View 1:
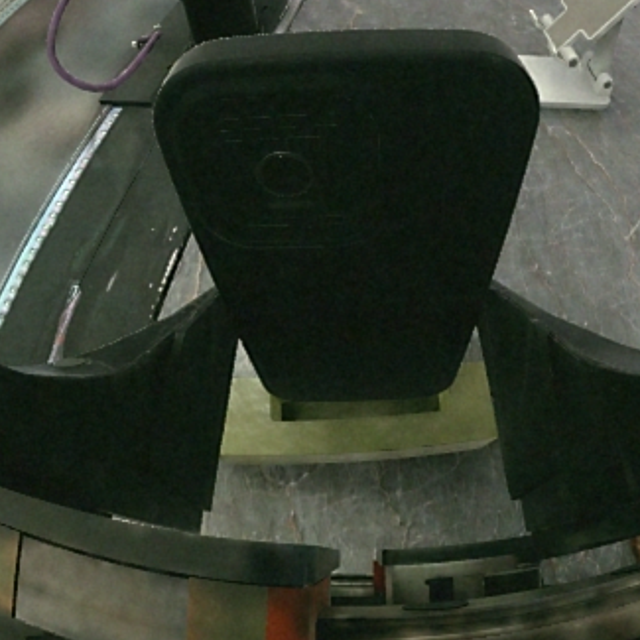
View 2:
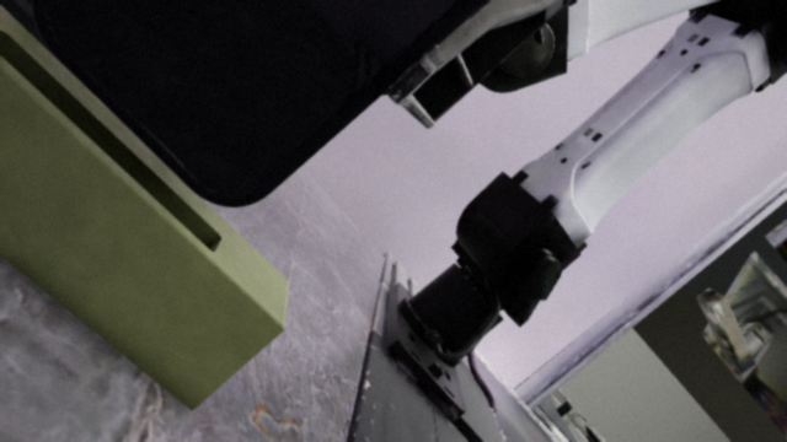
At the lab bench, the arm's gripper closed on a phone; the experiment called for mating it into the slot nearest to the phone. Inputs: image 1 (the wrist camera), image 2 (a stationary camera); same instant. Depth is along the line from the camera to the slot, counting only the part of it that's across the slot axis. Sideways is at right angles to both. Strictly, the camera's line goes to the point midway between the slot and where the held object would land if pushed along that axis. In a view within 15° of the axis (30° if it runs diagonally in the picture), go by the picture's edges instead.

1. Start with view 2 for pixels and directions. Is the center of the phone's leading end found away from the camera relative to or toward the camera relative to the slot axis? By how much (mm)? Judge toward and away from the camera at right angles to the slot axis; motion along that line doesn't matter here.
Toward, 2.8 mm

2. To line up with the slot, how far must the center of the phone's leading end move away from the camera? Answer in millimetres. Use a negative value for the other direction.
2.8

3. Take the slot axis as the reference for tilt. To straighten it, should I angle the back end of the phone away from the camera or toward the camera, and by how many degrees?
Away from the camera, 7 degrees

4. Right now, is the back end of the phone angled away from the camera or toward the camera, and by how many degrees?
Toward the camera, 7 degrees

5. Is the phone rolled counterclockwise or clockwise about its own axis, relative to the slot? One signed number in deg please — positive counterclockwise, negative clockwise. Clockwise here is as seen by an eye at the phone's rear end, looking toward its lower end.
-2

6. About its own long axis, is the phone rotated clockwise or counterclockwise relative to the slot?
Clockwise
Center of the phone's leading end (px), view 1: (359, 389)
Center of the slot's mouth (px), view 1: (360, 400)
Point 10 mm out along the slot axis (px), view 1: (359, 395)
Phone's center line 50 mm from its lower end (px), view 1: (356, 333)
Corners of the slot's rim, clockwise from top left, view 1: (270, 387), (447, 375), (452, 409), (270, 421)
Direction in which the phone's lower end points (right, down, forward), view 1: [0.03, 0.69, 0.72]
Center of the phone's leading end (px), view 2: (132, 122)
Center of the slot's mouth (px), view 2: (111, 144)
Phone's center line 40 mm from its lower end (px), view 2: (237, 20)
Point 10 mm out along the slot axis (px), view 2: (137, 120)
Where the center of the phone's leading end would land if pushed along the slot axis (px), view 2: (108, 146)
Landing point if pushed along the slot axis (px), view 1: (359, 394)

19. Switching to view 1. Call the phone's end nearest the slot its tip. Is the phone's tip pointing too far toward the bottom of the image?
Yes
